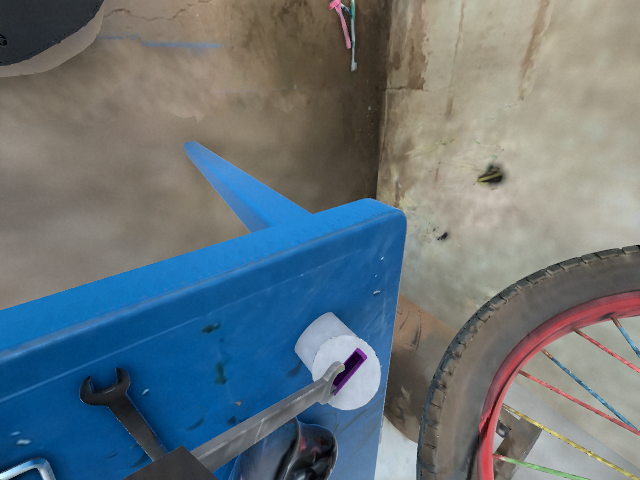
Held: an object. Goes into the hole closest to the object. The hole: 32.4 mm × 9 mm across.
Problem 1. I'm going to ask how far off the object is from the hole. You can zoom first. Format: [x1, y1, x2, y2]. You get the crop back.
[250, 240, 450, 440]
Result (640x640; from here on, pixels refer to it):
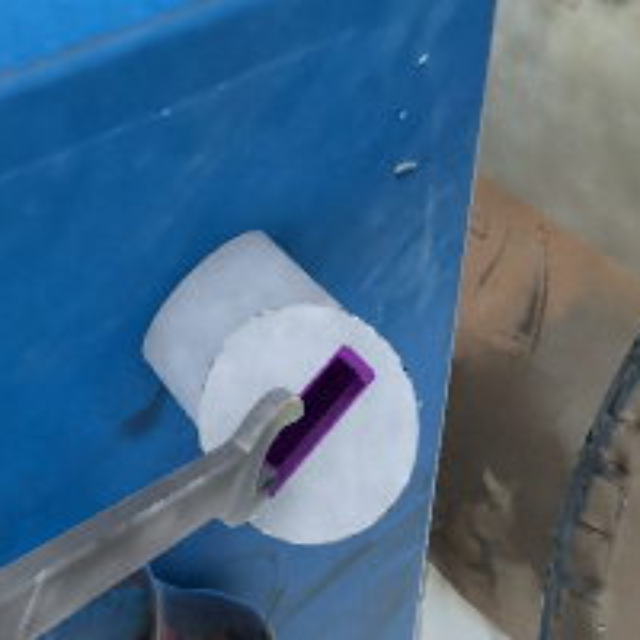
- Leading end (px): (282, 440)
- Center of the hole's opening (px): (307, 419)
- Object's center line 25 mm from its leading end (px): (229, 473)
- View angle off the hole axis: 5.9 degrees
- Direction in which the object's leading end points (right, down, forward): [0.47, 0.15, 0.87]
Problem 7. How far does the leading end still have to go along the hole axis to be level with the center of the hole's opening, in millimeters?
Unclear from nearly end-on: probably 0 to 26 mm. A side view would help.
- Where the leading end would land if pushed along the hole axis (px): (283, 430)
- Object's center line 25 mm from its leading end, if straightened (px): (282, 457)
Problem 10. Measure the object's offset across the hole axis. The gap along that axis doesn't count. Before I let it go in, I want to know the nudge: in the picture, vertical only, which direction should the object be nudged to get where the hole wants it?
Up
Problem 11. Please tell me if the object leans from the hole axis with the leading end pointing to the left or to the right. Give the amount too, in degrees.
24.6 degrees right
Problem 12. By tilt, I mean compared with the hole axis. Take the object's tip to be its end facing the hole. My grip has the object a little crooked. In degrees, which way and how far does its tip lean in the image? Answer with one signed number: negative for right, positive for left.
-24.6°
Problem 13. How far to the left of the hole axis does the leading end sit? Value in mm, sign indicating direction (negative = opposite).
5.9
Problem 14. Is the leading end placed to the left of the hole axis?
Yes
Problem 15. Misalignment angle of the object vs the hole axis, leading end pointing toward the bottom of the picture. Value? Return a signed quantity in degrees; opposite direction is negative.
-7.5
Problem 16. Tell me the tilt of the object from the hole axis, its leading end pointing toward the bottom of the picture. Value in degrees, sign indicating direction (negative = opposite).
-7.5
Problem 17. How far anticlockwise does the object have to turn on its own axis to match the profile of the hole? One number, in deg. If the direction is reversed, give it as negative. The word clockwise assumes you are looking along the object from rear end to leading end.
-18.2
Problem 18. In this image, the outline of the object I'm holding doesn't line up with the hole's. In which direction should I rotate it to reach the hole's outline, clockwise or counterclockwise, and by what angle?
Clockwise, 18.2°.
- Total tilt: 25.9 degrees
